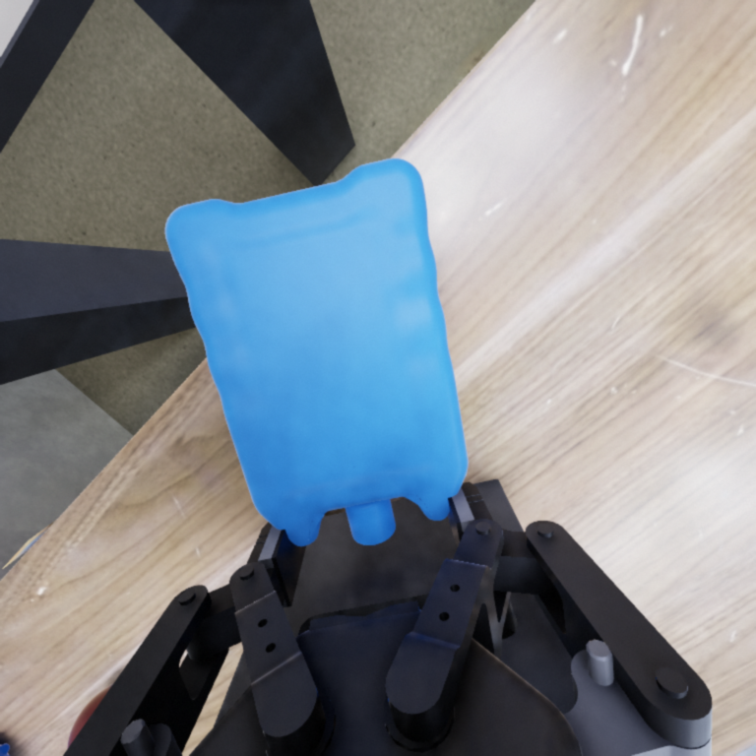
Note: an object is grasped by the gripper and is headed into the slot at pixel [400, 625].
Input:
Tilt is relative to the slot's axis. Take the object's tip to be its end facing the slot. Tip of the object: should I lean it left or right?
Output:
Right.
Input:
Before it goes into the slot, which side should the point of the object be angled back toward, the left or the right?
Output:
It should be angled back toward the right.
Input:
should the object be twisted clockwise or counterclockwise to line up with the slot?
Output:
clockwise
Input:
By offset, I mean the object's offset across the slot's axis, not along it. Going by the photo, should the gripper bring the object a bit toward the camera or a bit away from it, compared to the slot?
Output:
A bit toward the camera, 26.7 mm.
